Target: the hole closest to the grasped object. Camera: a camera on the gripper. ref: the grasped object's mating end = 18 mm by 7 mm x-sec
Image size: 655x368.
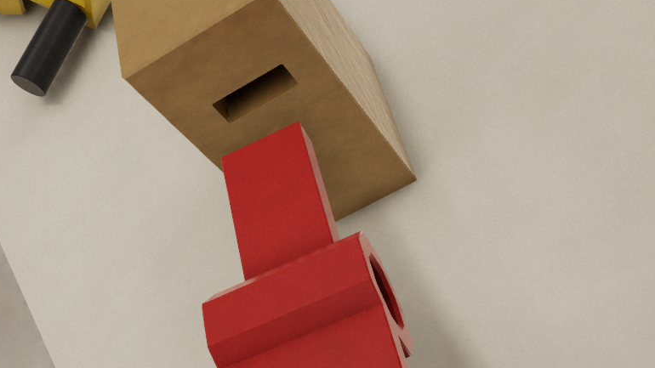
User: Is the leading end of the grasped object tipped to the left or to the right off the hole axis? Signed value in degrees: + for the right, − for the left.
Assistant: 1
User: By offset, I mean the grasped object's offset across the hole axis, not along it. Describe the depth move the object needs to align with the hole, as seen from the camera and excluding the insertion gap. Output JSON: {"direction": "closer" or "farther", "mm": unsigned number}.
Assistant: {"direction": "farther", "mm": 7.0}
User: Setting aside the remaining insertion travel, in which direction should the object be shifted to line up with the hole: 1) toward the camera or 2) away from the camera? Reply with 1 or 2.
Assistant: 2
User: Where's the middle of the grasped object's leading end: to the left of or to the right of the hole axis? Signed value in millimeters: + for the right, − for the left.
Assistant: -0.7
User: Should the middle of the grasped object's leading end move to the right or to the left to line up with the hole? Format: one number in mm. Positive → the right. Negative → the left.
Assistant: 0.7
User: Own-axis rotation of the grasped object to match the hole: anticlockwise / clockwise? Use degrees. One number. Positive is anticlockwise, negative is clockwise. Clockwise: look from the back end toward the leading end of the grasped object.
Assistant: 6
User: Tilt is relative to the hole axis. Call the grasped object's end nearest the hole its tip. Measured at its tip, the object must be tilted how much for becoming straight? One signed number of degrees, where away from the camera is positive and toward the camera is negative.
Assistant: -4°
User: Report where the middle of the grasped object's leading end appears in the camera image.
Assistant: (266, 149)
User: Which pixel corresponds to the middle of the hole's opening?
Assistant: (255, 94)
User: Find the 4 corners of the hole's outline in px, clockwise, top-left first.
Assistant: (211, 104), (282, 63), (298, 83), (229, 123)
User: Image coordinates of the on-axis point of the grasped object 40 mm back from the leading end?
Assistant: (302, 299)
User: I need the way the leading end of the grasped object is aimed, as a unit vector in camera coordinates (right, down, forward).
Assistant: [-0.16, -0.74, 0.65]
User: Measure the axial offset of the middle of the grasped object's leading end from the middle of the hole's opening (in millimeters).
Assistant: 23.5 mm
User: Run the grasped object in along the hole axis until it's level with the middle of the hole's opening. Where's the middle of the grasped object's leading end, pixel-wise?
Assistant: (246, 73)
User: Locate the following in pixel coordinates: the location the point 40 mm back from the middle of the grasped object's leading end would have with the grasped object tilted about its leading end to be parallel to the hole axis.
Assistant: (306, 306)
